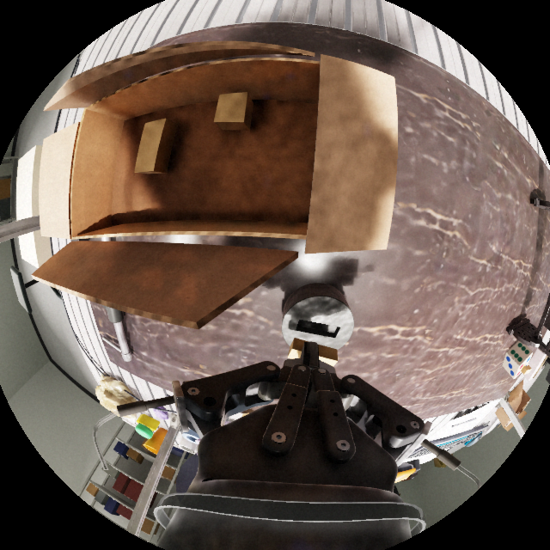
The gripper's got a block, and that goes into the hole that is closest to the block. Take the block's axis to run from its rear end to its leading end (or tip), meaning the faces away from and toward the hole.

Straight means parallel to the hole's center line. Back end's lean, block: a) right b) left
b
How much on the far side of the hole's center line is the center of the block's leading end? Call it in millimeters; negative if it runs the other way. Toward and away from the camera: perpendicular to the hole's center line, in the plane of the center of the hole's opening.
4.4
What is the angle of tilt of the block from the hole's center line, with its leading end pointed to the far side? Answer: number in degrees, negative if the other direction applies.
-3
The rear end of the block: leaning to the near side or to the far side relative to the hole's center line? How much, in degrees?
3 degrees to the far side
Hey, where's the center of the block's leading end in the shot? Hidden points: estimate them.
[313, 348]
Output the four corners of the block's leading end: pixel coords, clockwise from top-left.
[294, 336], [337, 349], [331, 358], [289, 346]
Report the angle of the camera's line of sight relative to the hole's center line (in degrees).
35
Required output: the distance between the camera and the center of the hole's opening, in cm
20.5 cm
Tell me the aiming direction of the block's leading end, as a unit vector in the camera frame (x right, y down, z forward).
[0.21, -0.41, 0.89]
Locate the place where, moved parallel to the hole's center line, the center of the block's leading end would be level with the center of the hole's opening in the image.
[312, 333]
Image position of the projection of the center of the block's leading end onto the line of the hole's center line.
[320, 343]
